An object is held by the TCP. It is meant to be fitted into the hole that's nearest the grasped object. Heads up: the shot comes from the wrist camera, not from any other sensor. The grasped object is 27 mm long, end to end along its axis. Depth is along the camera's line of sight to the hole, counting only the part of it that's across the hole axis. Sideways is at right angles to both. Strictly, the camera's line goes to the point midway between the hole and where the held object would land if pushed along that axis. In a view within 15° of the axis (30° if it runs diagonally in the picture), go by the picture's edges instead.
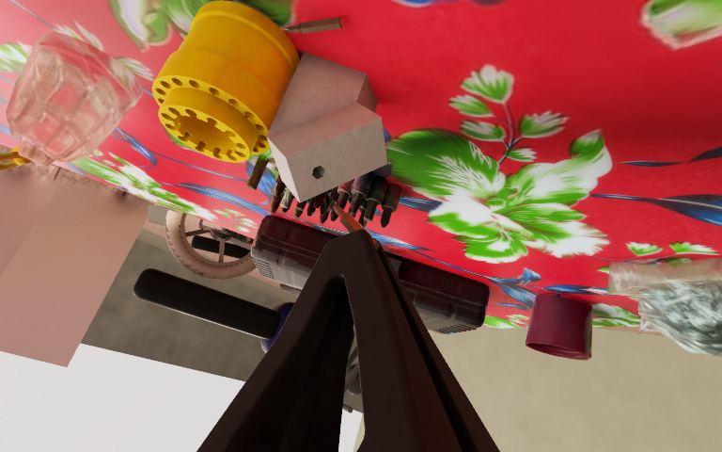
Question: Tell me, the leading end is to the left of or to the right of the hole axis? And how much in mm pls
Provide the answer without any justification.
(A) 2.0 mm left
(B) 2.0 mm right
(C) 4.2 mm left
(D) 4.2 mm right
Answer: C
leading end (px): (334,205)
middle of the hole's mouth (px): (318,172)
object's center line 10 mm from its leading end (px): (347,220)
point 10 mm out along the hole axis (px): (329,183)
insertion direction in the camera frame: [-0.48, -0.51, 0.72]
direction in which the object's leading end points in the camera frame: [-0.48, -0.50, 0.72]
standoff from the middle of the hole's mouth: 23.6 mm
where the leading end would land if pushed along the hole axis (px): (308,177)
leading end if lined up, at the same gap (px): (345,200)
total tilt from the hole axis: 0°
